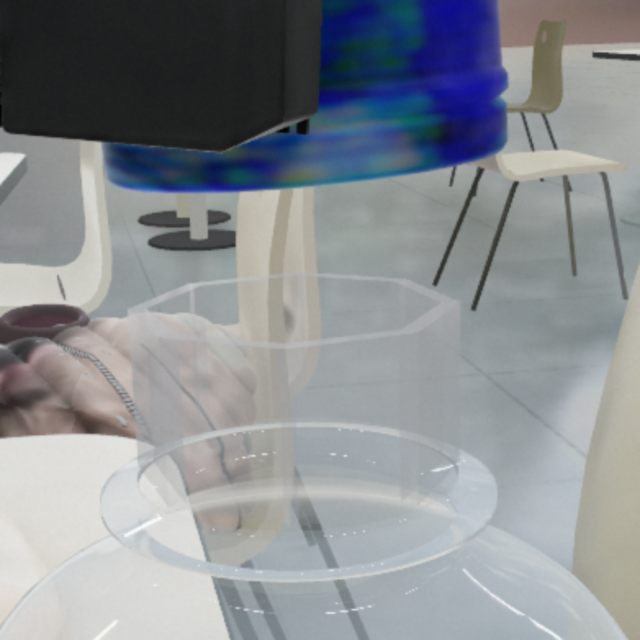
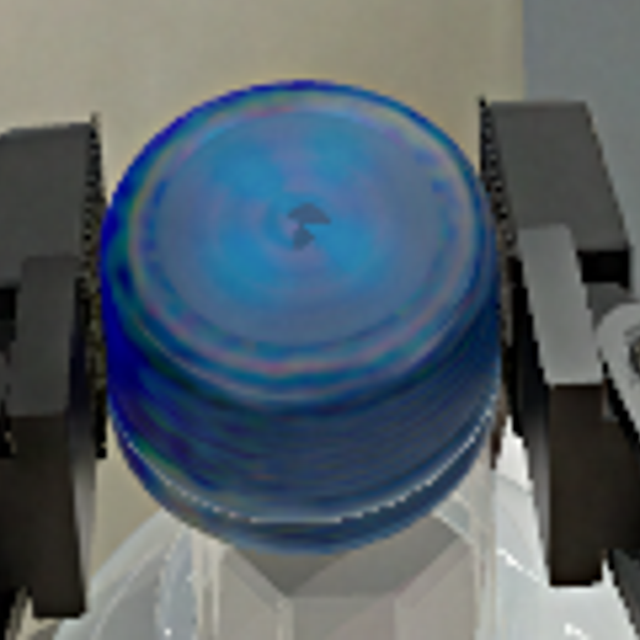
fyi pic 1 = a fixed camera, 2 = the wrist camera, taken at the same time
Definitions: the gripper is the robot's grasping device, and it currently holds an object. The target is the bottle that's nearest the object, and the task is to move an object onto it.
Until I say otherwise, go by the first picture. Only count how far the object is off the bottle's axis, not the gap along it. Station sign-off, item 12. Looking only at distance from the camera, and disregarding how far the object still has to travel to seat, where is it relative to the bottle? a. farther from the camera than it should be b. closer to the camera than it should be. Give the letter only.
a
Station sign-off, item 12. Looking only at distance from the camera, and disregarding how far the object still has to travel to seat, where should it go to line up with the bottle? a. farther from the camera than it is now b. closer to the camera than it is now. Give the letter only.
b
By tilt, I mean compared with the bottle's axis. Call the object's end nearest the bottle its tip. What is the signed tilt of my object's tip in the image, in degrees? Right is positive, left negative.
3°
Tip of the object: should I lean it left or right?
Left.
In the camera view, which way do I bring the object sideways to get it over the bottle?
To the left
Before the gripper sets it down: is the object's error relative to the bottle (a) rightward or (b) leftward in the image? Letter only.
a
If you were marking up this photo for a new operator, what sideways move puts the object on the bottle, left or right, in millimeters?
Left, 1 mm
